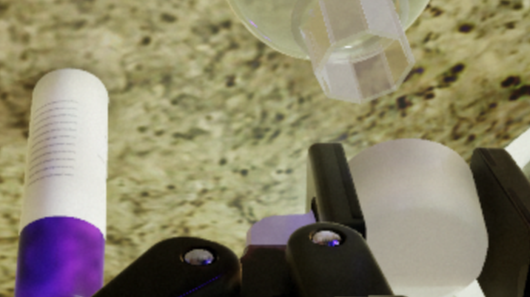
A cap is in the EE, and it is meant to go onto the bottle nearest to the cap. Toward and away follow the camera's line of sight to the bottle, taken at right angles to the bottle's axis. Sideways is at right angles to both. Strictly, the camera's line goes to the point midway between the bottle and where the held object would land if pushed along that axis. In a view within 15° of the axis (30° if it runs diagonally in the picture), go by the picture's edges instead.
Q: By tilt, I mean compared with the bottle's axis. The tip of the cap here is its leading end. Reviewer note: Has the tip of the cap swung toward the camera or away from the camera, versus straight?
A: The tip has swung 11° away from the camera.
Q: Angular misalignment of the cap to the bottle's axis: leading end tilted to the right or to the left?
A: Right
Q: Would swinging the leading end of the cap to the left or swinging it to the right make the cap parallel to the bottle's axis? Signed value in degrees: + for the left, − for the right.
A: +5
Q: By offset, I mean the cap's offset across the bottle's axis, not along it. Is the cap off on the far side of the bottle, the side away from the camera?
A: Yes
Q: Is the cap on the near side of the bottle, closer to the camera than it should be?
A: No
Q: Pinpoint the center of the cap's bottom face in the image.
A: (402, 192)
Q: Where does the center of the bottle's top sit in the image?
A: (365, 68)
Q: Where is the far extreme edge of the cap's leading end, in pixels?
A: (416, 240)
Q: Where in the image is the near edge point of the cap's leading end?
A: (386, 140)
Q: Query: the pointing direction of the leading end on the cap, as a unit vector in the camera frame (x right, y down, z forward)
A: [0.06, -0.64, 0.77]
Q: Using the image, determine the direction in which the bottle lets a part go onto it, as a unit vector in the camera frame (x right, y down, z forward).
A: [-0.08, -0.74, 0.67]
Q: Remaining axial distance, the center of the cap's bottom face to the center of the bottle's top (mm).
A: 34 mm
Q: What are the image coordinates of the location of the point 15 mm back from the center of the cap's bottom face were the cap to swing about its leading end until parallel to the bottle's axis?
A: (421, 253)
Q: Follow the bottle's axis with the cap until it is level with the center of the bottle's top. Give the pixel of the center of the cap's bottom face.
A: (366, 78)
